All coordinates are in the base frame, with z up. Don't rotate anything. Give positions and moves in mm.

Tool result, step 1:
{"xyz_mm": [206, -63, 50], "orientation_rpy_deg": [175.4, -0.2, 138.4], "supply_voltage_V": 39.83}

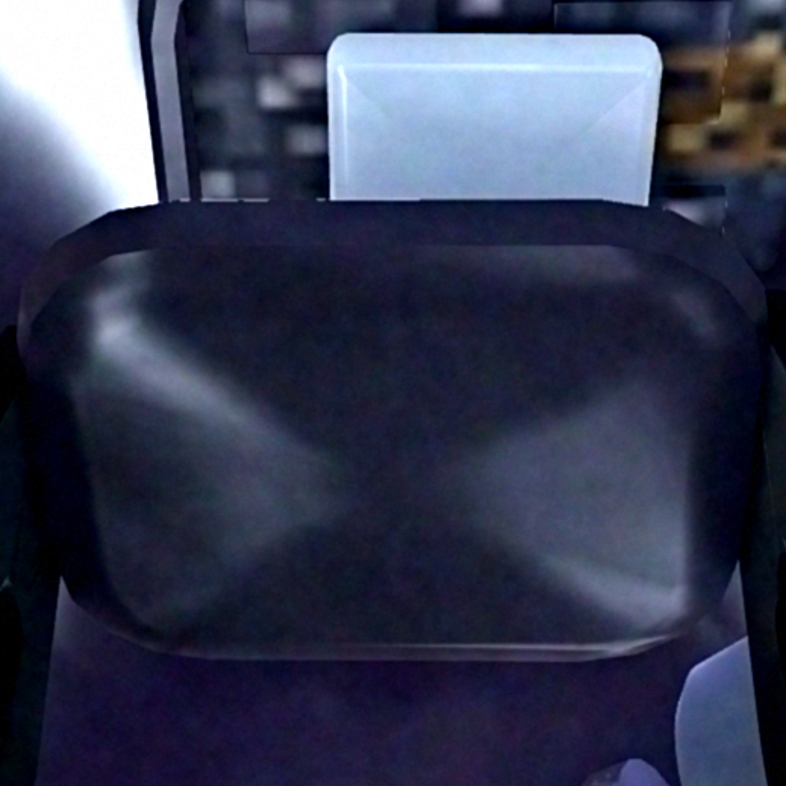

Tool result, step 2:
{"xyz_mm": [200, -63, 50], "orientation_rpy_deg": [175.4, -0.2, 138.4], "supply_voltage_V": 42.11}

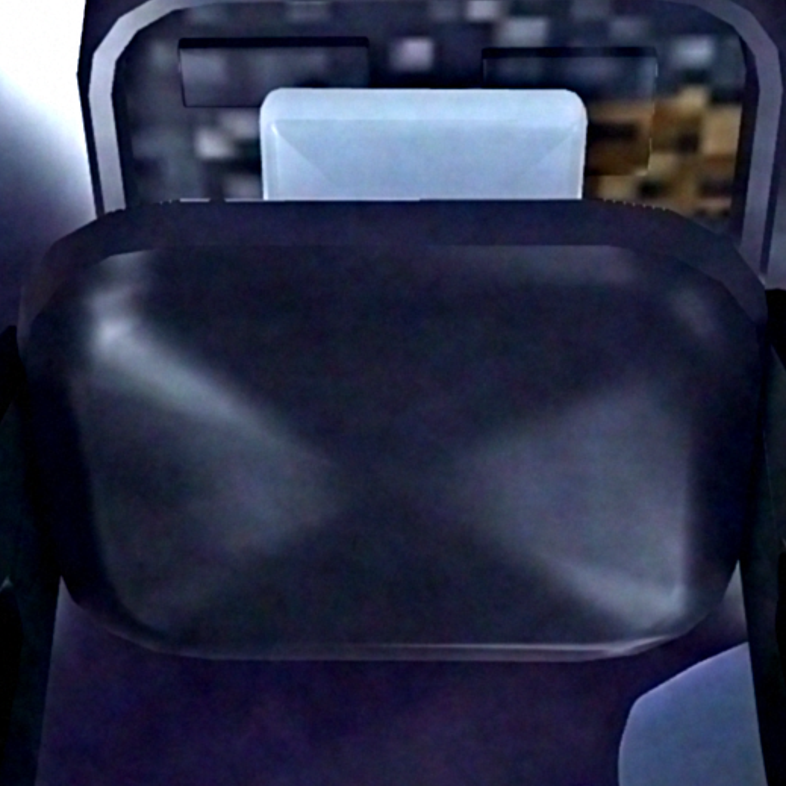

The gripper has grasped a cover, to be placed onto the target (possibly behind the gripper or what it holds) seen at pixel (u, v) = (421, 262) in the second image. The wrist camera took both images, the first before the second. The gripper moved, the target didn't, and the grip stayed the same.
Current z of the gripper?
50 mm

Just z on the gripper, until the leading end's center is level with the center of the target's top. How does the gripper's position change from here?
[0, 0, -11]

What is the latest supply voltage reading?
42.11 V

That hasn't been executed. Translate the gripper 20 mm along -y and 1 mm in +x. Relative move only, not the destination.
[1, -20, 0]
